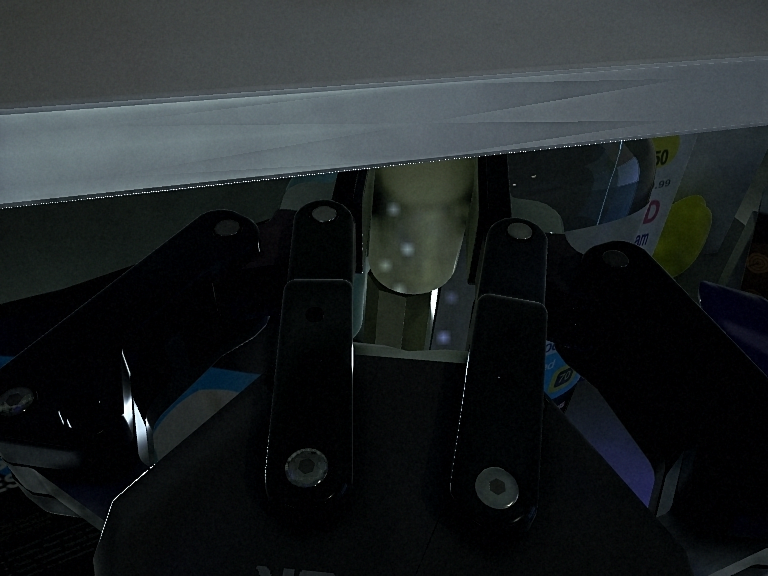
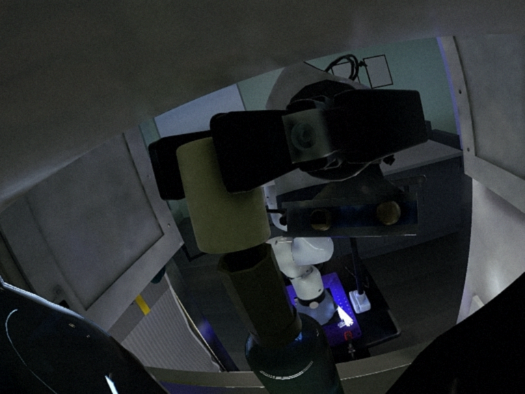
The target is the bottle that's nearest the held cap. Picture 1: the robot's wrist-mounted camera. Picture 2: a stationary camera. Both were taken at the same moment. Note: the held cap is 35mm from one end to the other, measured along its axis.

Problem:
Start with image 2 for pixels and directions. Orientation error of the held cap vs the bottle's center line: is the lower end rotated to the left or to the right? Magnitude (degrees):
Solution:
left, 10°
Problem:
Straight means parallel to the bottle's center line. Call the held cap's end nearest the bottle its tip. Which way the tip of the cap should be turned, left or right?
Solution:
It should be turned to the right.
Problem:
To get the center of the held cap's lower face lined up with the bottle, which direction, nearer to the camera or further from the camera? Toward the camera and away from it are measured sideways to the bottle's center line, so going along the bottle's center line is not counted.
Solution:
nearer
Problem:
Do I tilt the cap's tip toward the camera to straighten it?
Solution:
No.
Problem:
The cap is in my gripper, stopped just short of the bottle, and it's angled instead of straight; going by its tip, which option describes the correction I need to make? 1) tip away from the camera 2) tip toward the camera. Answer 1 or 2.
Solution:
1
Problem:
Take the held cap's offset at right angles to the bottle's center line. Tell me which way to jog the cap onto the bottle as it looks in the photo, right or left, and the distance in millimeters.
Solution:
Right, 1.1 millimeters
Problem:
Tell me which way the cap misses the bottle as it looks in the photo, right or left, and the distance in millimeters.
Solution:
Left, 1.1 millimeters
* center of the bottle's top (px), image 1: (403, 274)
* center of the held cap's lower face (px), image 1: (412, 260)
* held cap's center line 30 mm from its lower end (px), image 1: (421, 183)
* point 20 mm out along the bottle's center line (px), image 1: (409, 215)
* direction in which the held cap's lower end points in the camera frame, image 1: [-0.04, 0.60, 0.80]
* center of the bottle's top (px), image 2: (244, 256)
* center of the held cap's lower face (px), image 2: (235, 242)
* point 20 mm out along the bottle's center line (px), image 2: (223, 203)
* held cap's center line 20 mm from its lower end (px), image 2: (223, 184)
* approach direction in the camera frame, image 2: [0.30, 0.91, 0.29]
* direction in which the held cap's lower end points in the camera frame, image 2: [0.17, 0.98, 0.10]
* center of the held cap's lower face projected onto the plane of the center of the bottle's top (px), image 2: (240, 255)
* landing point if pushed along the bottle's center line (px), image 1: (410, 275)
